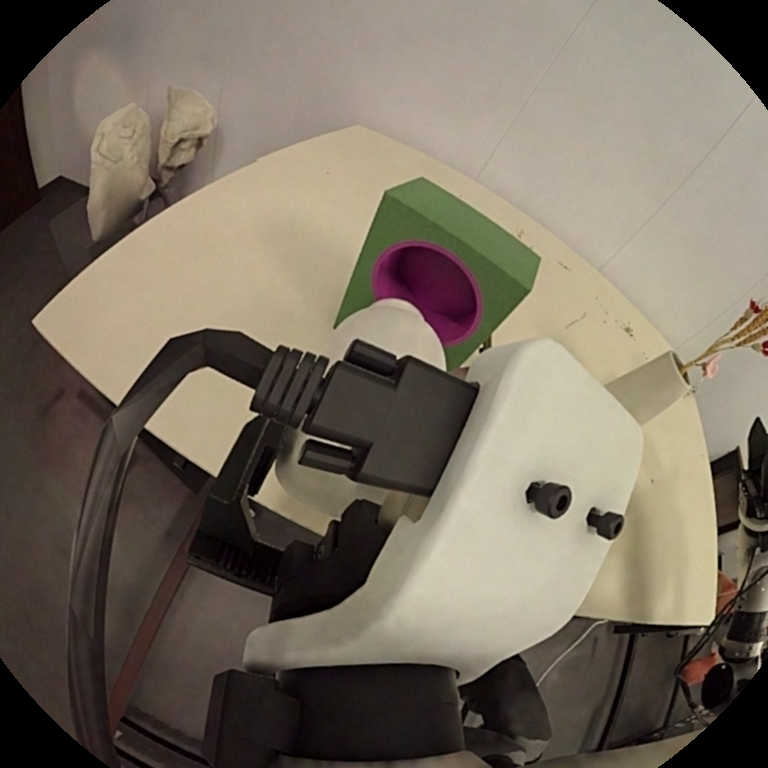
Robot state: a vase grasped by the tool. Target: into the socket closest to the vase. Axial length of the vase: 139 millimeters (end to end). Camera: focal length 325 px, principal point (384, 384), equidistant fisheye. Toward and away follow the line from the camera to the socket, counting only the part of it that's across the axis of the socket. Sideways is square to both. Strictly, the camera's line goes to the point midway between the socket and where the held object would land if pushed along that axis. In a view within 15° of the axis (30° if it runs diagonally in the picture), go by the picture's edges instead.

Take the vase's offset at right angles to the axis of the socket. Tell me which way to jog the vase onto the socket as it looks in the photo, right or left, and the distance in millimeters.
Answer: Right, 3.3 millimeters
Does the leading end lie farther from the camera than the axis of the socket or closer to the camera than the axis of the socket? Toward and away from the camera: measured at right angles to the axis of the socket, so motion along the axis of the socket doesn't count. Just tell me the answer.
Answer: farther
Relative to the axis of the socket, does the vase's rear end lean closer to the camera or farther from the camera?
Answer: closer
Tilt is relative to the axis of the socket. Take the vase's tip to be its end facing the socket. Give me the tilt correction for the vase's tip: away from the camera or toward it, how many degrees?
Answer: Toward the camera, 12.7°
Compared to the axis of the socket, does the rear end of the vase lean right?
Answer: yes
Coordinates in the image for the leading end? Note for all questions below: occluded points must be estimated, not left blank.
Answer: (393, 324)
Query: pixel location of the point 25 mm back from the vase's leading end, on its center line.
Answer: (389, 345)
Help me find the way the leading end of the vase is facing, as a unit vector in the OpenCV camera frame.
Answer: [0.16, -0.70, 0.69]
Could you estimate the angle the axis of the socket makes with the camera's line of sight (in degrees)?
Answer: 37.9
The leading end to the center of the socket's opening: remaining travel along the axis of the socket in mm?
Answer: 9.1 mm
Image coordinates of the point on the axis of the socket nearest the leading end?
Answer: (418, 303)
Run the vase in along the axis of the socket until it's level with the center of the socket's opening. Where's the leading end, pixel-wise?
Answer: (399, 318)
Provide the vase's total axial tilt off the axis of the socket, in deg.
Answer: 20.3
